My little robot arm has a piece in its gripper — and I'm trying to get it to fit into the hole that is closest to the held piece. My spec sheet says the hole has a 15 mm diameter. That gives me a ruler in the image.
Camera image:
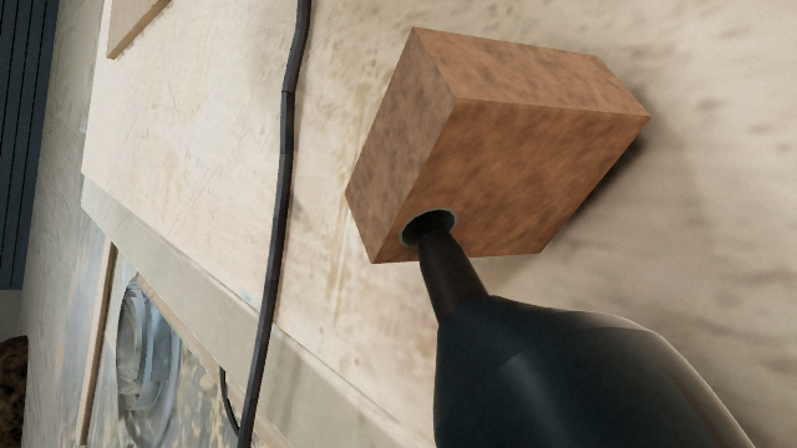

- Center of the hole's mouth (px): (428,228)
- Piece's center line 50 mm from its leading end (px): (508,411)
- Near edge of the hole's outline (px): (421,214)
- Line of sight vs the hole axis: 57°
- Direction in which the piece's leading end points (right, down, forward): [-0.28, -0.71, 0.64]
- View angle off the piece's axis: 53°
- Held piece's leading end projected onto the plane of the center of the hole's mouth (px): (433,240)
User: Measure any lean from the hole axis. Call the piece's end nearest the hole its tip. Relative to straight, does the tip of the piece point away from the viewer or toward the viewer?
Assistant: away
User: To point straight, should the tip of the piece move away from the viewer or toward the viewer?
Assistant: toward
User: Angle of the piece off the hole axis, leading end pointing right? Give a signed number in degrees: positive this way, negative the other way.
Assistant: 1
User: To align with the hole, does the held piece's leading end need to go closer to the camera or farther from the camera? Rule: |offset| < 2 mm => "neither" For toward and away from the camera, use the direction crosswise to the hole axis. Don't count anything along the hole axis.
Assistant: Closer
